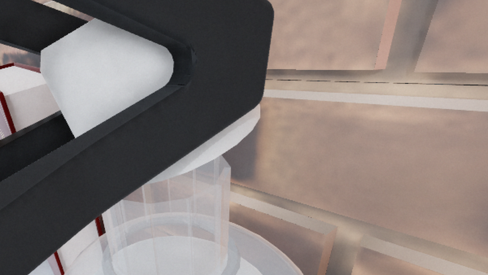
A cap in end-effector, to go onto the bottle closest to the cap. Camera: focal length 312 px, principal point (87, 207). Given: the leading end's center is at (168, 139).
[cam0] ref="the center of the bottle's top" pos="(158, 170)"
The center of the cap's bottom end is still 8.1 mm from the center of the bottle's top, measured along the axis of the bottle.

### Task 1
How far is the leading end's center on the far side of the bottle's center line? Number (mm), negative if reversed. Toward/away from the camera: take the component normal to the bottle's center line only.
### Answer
-0.6
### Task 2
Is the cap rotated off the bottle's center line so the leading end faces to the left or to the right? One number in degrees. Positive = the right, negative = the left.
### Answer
15
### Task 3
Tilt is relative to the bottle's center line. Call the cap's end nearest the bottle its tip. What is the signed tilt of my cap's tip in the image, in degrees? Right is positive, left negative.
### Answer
15°
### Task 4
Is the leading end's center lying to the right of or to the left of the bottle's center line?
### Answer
right
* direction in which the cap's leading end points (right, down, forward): [0.46, 0.77, 0.45]
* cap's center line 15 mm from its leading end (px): (144, 76)
